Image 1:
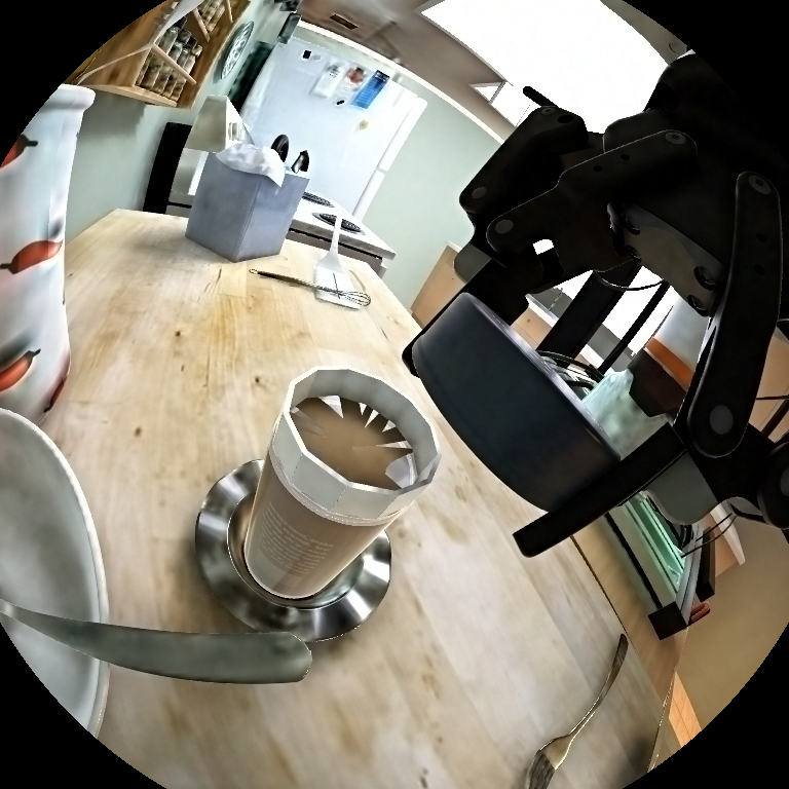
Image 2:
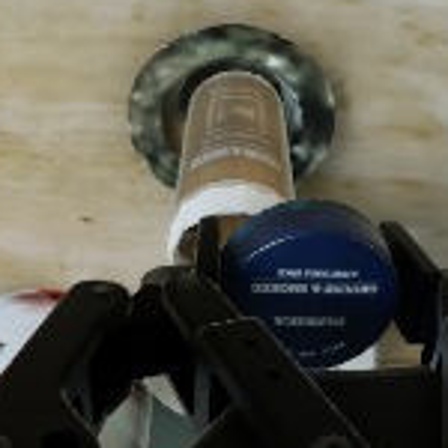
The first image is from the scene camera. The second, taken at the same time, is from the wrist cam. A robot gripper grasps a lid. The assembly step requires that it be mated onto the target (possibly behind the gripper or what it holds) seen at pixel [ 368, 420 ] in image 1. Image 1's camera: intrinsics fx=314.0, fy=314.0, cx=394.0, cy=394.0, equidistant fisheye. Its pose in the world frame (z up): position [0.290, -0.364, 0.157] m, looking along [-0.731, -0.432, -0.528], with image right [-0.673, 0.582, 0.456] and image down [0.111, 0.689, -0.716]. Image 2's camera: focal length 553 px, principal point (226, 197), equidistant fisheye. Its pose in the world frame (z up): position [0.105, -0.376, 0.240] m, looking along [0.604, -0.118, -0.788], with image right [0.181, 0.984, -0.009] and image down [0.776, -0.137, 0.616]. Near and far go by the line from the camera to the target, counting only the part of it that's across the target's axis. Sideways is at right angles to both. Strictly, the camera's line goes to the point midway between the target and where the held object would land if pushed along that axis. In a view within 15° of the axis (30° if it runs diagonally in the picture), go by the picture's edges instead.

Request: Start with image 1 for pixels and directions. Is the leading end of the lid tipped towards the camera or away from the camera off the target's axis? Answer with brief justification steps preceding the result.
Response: Leading end at (498, 418)
10 mm back along its center line: (530, 388)
If it were straight, that would be at (526, 386)
The difference has a component of 2.0 px away from the camera
At about 1.53 px/mm, that's 2.0 / 1.53 = 1.3 mm
Its tail end leans asin(1.3 / 10) = 7° that way, so its leading end points towards the camera
Final answer: towards
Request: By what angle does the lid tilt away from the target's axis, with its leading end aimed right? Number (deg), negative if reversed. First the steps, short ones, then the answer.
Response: Leading end at (498, 418)
10 mm back along its center line: (530, 388)
If it were straight, that would be at (526, 386)
The difference has a component of 5.3 px right
At about 4.4 px/mm, that's 5.3 / 4.4 = 1.2 mm
Its tail end leans asin(1.2 / 10) = 7° that way, so its leading end points left
Final answer: -7
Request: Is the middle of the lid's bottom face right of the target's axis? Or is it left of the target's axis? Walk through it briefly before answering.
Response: Leading end at (498, 418), target at (368, 420)
Gap along the axis ≈ 22.0 mm
Pushed straight on, it lands at (447, 474)
Its miss has a component of 95.9 px right
Scale that way ≈ 3.79 px/mm
Offset = 95.9 / 3.79 = 25.3 mm
Final answer: right
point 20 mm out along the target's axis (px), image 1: (403, 362)
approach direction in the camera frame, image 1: [-0.46, 0.72, 0.53]
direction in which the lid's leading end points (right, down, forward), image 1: [-0.60, 0.68, 0.42]
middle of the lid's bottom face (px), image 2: (303, 275)
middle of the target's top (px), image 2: (234, 260)
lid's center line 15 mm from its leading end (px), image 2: (311, 307)
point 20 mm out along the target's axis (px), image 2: (234, 304)
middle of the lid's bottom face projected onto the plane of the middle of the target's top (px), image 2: (297, 226)
